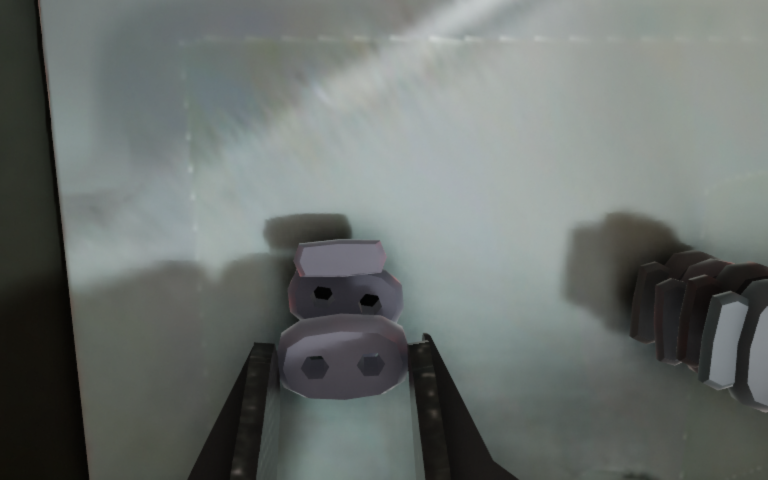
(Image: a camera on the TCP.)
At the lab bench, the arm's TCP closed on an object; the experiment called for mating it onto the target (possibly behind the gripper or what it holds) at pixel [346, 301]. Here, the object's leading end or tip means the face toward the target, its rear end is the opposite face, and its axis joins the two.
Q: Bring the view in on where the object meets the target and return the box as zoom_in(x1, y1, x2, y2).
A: zoom_in(220, 220, 460, 460)
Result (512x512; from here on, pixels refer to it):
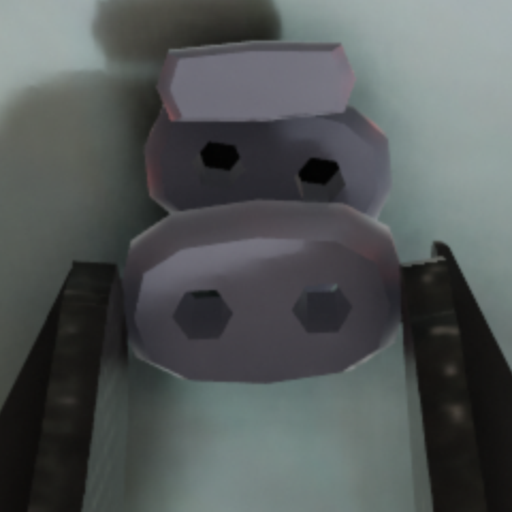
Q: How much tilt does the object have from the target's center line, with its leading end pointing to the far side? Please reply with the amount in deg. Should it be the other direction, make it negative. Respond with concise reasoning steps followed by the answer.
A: Leading end at (263,271)
10 mm back along its center line: (261,329)
If it were straight, that would be at (264,313)
The difference has a component of 15.3 px to the far side
At about 13.09 px/mm, that's 15.3 / 13.09 = 1.2 mm
Its rear end leans asin(1.2 / 10) = 7° that way, so its leading end points to the near side
Answer: -7
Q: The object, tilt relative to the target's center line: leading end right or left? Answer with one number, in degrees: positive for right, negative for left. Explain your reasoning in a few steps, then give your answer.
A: Leading end at (263,271)
10 mm back along its center line: (261,329)
If it were straight, that would be at (264,313)
The difference has a component of 2.4 px left
At about 13.67 px/mm, that's 2.4 / 13.67 = 0.2 mm
Its rear end leans asin(0.2 / 10) = 1° that way, so its leading end points right
Answer: +1
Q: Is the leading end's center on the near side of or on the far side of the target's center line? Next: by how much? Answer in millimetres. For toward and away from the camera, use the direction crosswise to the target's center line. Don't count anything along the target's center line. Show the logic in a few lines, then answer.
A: Leading end at (263,271), target at (269,174)
Gap along the axis ≈ 10.9 mm
Pushed straight on, it lands at (263,233)
Its miss has a component of 58.9 px to the far side
Scale that way ≈ 11.07 px/mm
Offset = 58.9 / 11.07 = 5.3 mm
Answer: Far side, 5.3 mm
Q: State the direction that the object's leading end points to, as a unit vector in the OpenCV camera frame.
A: [-0.04, -0.26, 0.96]
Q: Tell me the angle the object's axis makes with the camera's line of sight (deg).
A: 25°
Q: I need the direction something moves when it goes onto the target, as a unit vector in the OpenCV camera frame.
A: [-0.06, -0.15, 0.99]
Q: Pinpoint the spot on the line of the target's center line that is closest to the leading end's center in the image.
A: (270,207)
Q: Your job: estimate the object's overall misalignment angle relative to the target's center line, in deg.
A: 7°
